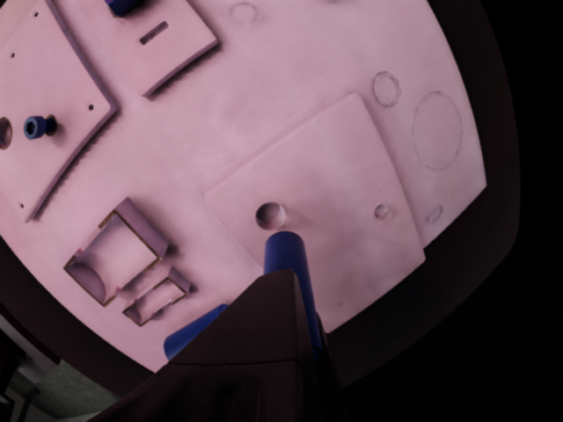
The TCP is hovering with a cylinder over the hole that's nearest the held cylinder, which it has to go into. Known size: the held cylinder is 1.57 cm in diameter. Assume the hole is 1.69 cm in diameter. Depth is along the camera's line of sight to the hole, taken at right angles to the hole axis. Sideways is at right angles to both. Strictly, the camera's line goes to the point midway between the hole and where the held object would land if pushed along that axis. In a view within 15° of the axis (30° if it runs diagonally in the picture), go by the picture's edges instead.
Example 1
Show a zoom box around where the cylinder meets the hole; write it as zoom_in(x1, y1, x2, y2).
zoom_in(200, 160, 350, 310)
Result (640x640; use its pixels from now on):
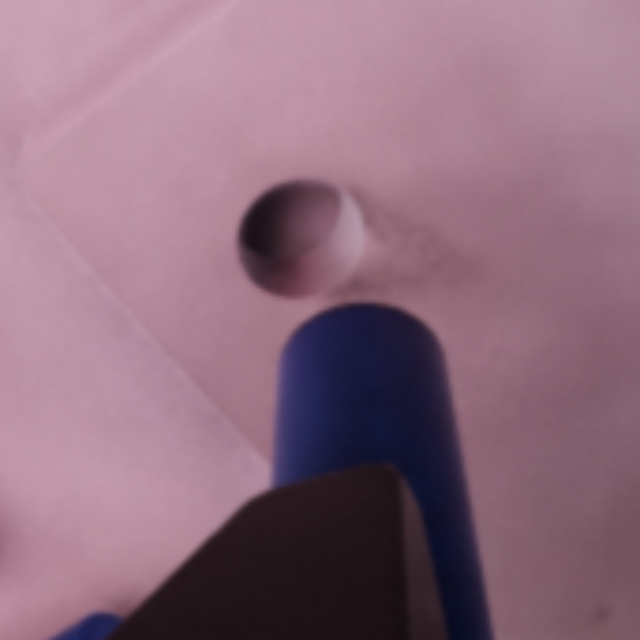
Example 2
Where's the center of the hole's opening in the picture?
(301, 240)
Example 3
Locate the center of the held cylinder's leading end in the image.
(362, 371)
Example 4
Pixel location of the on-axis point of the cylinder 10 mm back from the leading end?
(366, 439)
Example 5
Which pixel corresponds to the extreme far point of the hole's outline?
(326, 291)
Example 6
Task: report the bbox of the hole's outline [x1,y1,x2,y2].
[238, 180, 363, 298]
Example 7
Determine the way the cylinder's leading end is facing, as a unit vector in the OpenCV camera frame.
[-0.02, -0.45, 0.90]
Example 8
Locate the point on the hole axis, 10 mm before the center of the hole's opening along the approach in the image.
(315, 270)
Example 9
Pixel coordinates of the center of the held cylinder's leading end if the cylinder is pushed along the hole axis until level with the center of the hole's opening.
(283, 207)
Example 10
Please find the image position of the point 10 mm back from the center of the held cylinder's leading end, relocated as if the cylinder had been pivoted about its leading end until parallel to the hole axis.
(389, 428)
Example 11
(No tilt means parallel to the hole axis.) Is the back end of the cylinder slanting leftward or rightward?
It slants leftward.
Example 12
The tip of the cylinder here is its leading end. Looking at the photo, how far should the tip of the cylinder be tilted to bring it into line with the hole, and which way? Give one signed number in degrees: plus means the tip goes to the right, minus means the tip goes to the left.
-13°
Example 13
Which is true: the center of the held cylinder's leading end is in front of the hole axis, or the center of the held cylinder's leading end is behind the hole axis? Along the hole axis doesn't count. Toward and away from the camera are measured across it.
in front
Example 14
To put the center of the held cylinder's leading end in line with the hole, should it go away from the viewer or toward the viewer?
away
